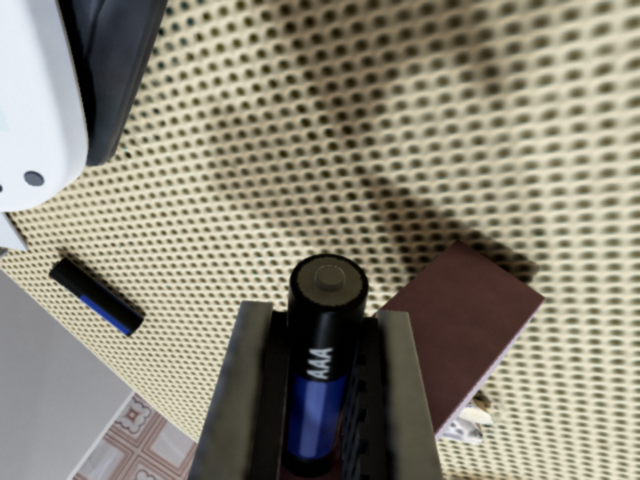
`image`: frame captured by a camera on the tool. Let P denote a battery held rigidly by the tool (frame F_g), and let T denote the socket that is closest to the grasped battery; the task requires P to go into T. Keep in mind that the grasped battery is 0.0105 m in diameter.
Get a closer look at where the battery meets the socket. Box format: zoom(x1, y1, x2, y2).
zoom(190, 250, 420, 480)
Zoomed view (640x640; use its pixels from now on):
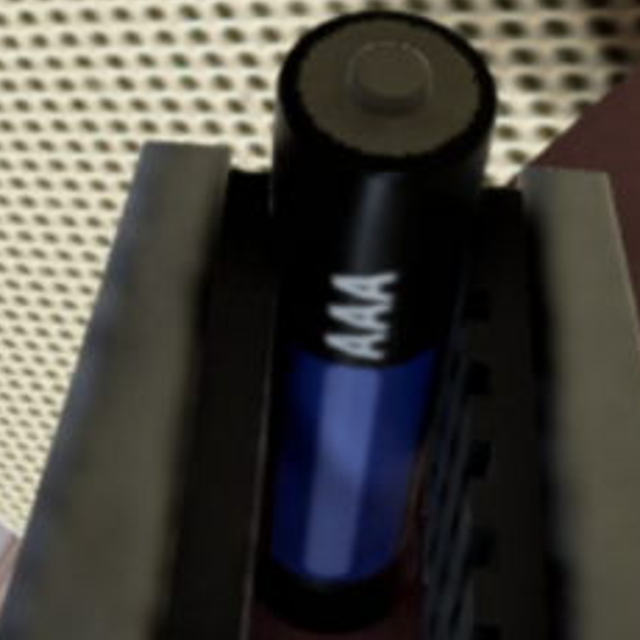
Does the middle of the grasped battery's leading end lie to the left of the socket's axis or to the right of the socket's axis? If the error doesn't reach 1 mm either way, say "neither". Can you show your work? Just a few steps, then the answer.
Leading end at [330, 519], socket at [328, 540]
Gap along the axis ≈ 2.9 mm
Pushed straight in, it lands at [325, 537]
Its miss has a component of 4.0 px left
Scale that way ≈ 14.81 px/mm
Offset = 4.0 / 14.81 = 0.3 mm
=> neither
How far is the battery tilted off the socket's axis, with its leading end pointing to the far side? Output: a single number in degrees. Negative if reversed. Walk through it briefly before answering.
Leading end at [330, 519]
30 mm back along its center line: [366, 252]
If it were straight, that would be at [402, 274]
The difference has a component of 11.9 px to the far side
At about 16.0 px/mm, that's 11.9 / 16.0 = 0.7 mm
Its tail end leans asin(0.7 / 30) = 1° that way, so its leading end points to the near side
=> -1
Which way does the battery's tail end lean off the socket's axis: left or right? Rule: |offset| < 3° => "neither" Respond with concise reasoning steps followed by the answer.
Leading end at [330, 519]
30 mm back along its center line: [366, 252]
If it were straight, that would be at [402, 274]
The difference has a component of 40.9 px left
At about 19.04 px/mm, that's 40.9 / 19.04 = 2.1 mm
Its tail end leans asin(2.1 / 30) = 4° that way, so its leading end points right
=> Left
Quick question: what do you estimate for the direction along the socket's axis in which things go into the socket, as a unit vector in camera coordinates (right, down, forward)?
[-0.14, 0.68, 0.72]
